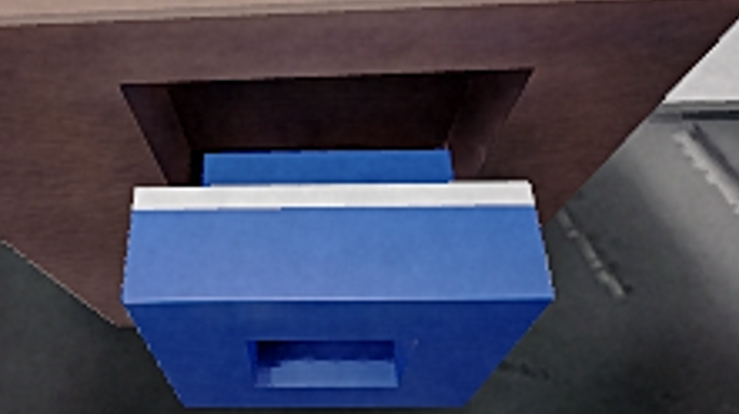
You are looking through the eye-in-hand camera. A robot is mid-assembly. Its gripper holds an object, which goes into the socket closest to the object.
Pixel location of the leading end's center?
(322, 210)
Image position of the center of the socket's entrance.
(321, 163)
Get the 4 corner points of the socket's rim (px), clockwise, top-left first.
(117, 84), (535, 67), (454, 215), (187, 223)
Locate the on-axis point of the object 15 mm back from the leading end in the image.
(326, 307)
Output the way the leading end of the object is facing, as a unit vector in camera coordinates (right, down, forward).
[0.00, -0.86, 0.50]
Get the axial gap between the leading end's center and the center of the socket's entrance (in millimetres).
4.3
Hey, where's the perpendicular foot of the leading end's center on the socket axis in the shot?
(322, 191)
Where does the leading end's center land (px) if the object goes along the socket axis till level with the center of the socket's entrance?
(321, 183)
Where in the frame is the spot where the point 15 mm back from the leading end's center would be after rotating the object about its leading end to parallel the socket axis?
(327, 312)
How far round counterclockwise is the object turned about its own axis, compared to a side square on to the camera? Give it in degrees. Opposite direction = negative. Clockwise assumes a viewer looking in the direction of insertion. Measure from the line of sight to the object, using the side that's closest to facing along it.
-3
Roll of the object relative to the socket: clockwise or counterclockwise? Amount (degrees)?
1° clockwise
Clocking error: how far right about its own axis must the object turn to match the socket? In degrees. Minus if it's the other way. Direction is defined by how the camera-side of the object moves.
-1
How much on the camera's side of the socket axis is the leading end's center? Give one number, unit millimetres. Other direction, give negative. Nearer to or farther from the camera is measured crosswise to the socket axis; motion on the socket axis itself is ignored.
-7.2
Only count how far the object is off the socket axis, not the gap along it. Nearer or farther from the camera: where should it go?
nearer
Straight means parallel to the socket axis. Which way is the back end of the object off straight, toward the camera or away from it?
Toward the camera, by 9°.
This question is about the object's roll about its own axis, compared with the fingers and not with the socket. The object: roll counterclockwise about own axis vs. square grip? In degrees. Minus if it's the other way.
-1
